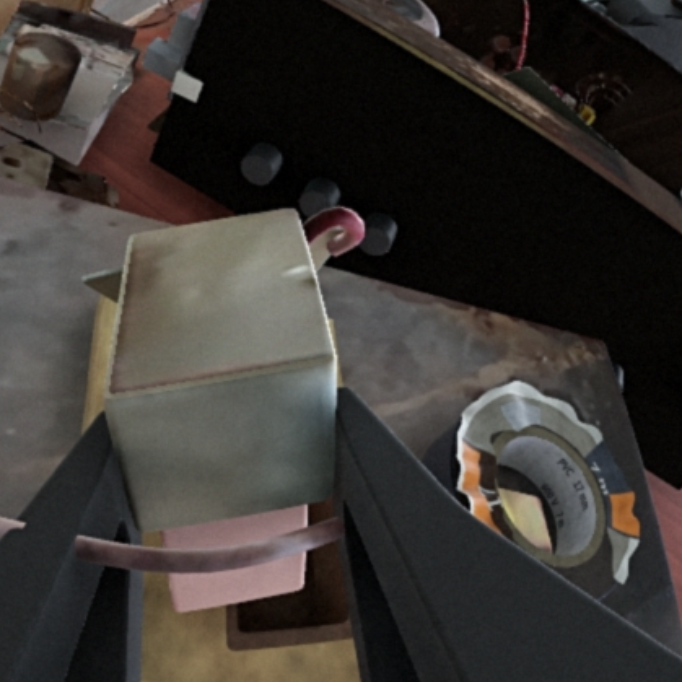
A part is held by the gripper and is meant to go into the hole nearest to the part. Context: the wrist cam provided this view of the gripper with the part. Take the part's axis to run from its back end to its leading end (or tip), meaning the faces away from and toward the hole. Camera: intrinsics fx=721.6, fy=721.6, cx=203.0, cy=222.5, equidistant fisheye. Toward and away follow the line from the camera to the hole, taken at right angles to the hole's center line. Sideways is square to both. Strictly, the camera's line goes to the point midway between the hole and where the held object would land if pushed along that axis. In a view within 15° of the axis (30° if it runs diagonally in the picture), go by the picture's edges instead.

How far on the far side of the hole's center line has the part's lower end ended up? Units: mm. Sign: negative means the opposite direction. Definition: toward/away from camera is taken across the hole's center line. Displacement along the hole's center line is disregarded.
-11.9
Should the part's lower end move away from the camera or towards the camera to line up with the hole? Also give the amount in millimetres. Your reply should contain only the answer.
11.9 mm away
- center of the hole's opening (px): (290, 539)
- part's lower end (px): (235, 519)
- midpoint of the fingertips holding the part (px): (229, 431)
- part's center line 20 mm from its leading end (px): (224, 442)
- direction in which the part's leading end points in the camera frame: [0.12, 0.88, 0.47]
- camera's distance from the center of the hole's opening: 14.5 cm
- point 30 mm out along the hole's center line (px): (367, 472)
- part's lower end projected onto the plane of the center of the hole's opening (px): (216, 538)
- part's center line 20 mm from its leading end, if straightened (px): (283, 471)
